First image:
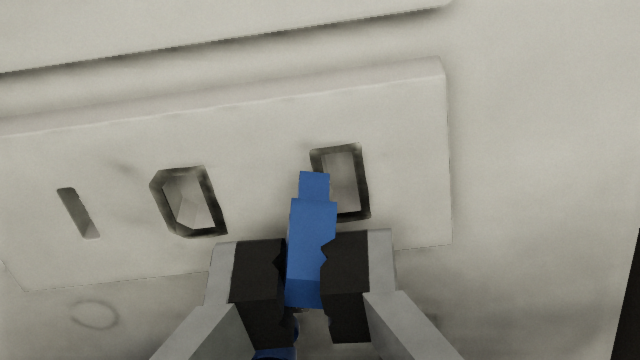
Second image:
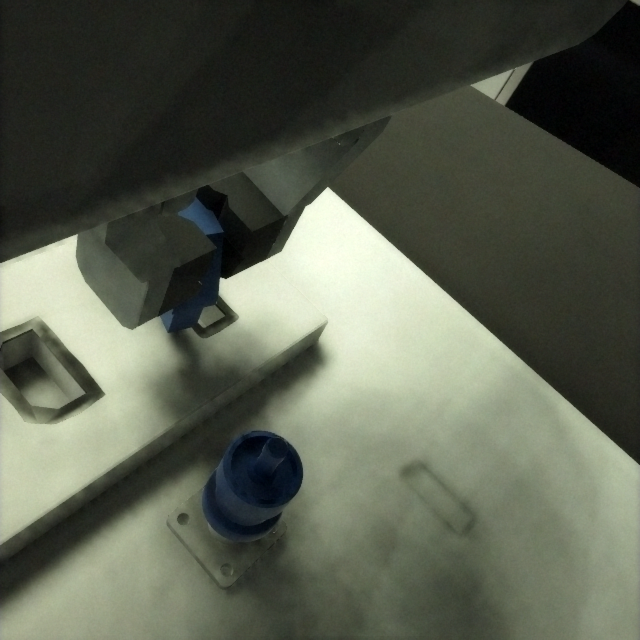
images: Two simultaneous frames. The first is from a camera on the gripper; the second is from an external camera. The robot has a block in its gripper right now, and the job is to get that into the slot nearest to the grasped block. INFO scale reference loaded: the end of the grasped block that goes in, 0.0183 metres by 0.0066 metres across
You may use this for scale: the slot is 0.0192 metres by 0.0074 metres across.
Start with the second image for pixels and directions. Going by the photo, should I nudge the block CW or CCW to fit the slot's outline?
Nudge it 16° CCW.
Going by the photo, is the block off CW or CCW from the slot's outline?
It's off 16° CW.
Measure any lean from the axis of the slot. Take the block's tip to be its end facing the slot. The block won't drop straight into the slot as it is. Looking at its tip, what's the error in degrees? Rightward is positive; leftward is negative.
-2°
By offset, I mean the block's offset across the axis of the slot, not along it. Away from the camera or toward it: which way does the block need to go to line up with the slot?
away
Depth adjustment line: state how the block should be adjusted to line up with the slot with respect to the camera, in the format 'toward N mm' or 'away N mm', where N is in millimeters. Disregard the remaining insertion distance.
away 6 mm
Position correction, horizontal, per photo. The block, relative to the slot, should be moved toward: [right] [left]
Right
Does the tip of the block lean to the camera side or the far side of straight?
It leans to the far side, by 4°.
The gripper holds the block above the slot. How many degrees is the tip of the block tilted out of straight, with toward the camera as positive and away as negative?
-4°
